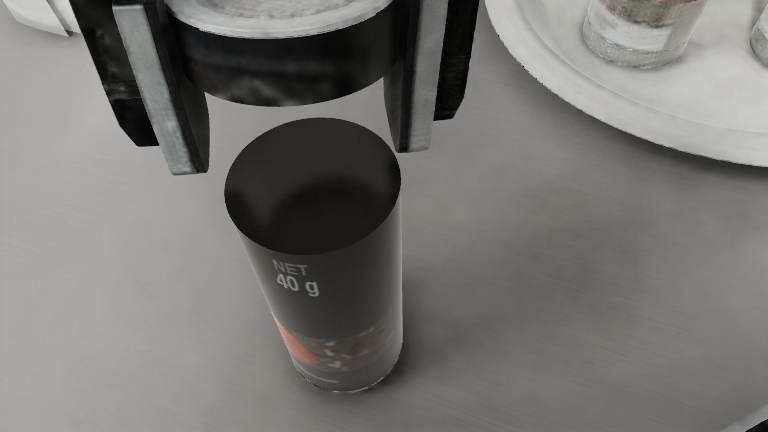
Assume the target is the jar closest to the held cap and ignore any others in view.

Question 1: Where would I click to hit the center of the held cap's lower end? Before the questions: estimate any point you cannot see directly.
[292, 46]

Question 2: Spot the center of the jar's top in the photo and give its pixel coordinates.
[312, 180]

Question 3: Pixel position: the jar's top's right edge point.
[399, 163]

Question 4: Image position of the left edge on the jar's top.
[223, 197]

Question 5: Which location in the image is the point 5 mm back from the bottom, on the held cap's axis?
[289, 20]

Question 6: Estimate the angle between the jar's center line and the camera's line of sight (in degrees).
40°

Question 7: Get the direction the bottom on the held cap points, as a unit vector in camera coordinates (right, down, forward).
[0.01, 0.72, 0.70]

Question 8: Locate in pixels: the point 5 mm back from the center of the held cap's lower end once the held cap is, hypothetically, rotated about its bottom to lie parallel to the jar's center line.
[287, 23]

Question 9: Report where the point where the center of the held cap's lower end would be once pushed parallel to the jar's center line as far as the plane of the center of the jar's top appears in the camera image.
[315, 162]

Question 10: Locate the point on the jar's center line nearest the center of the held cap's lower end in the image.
[288, 64]

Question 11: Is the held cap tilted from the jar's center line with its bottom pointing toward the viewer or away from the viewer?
toward

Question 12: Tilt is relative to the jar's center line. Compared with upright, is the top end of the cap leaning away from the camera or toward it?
away

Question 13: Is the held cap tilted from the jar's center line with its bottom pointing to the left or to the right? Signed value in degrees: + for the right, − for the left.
-4

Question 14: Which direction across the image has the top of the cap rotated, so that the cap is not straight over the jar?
Right

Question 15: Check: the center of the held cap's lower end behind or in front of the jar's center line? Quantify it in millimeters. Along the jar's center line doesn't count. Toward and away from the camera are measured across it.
behind, 5 mm

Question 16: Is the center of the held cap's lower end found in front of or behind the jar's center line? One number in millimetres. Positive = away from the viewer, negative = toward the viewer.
5
